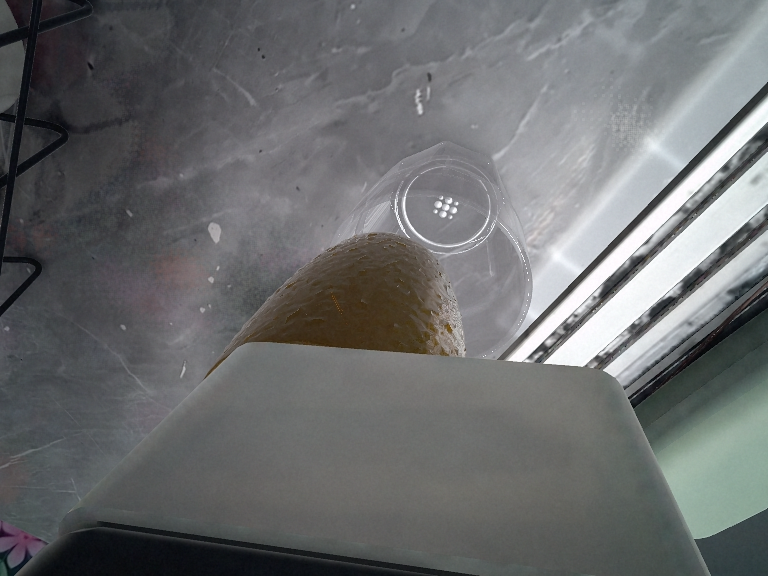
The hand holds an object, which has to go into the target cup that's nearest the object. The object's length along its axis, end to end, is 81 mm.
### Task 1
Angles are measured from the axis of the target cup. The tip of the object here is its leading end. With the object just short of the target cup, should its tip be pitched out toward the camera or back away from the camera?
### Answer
Back away from the camera
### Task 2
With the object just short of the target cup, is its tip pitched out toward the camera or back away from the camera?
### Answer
Out toward the camera
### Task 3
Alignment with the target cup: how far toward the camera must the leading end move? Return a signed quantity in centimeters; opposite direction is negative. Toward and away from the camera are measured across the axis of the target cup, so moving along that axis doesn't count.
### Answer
-0.17
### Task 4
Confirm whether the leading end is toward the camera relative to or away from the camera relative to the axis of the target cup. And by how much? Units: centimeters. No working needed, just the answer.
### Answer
Toward, 0.17 cm
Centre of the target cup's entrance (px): (424, 288)
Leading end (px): (387, 286)
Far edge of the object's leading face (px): (373, 332)
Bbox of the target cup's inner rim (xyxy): [330, 196, 524, 364]
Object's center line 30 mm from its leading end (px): (369, 333)
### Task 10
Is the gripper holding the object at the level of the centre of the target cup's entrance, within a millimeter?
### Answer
No
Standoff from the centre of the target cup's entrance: 0.93 cm
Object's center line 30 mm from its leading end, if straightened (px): (370, 332)
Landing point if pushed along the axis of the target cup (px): (392, 274)
